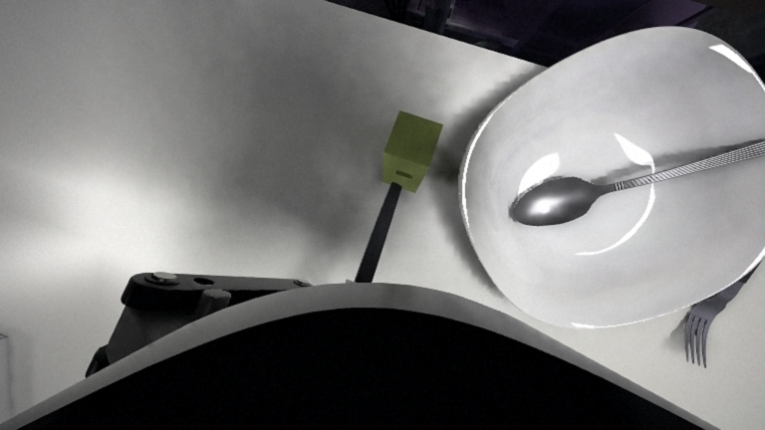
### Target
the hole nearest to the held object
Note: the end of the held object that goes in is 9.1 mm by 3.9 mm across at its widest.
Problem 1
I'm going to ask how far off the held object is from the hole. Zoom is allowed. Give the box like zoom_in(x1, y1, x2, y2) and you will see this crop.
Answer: zoom_in(360, 130, 460, 230)
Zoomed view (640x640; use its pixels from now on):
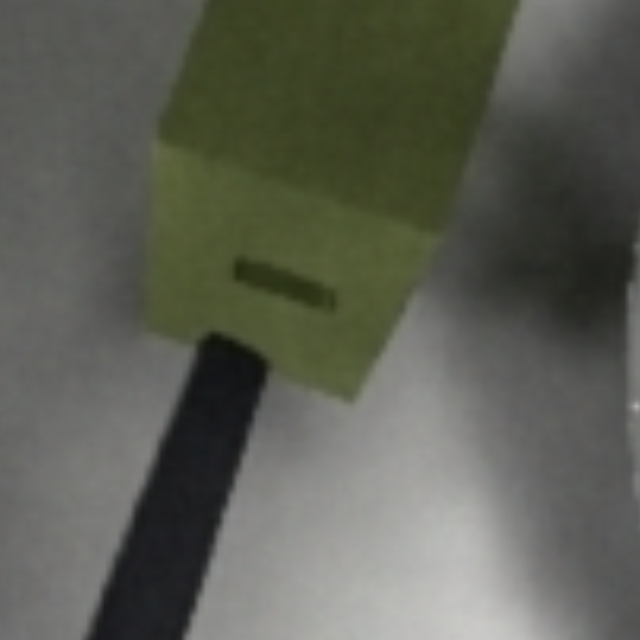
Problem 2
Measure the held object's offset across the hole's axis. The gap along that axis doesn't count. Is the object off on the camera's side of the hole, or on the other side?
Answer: the camera's side
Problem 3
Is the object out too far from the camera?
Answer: No
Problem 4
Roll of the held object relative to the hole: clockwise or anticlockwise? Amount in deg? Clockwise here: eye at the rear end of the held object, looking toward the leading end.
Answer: Unclear from this view: somewhere between 27.0 degrees clockwise and 11.0 degrees anticlockwise. I'd look again from closer, or from another side.
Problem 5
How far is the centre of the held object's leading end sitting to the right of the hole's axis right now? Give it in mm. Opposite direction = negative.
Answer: -2.8
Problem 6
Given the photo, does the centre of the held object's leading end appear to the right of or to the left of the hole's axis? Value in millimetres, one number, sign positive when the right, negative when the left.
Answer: -2.8
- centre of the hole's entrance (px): x=285, y=284
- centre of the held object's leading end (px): x=238, y=343
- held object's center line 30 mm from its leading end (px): x=155, y=582
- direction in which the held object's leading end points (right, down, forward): [0.32, -0.90, 0.30]
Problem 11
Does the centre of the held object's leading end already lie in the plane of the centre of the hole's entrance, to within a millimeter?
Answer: no
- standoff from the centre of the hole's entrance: 11.0 mm
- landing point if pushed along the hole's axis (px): x=269, y=258
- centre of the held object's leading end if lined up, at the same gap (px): x=255, y=367
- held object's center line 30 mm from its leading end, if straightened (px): x=151, y=588
